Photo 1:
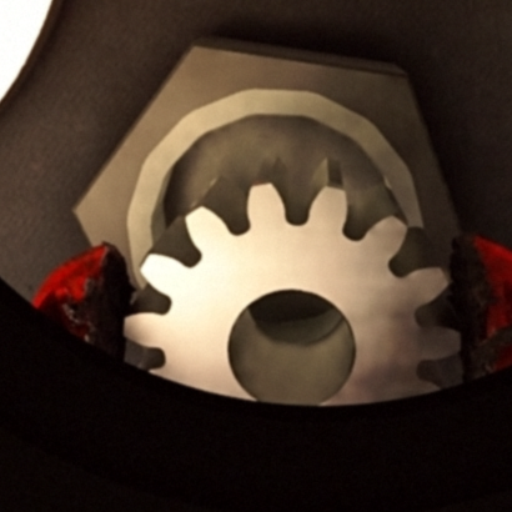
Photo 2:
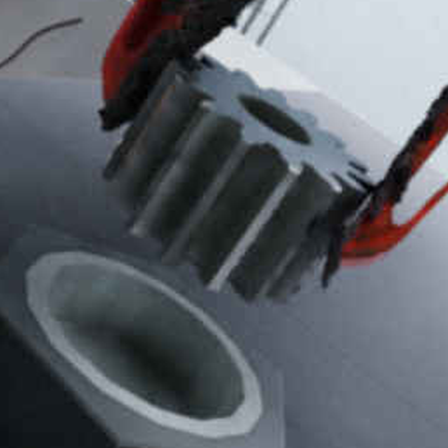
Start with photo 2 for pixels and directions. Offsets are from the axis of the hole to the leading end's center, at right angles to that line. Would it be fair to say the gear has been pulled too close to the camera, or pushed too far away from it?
pushed
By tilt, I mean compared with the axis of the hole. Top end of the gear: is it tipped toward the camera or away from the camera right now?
toward
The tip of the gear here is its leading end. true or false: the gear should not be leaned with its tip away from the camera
true
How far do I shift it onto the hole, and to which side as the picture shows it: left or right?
2.9 mm to the right
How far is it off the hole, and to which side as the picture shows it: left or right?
2.9 mm to the left
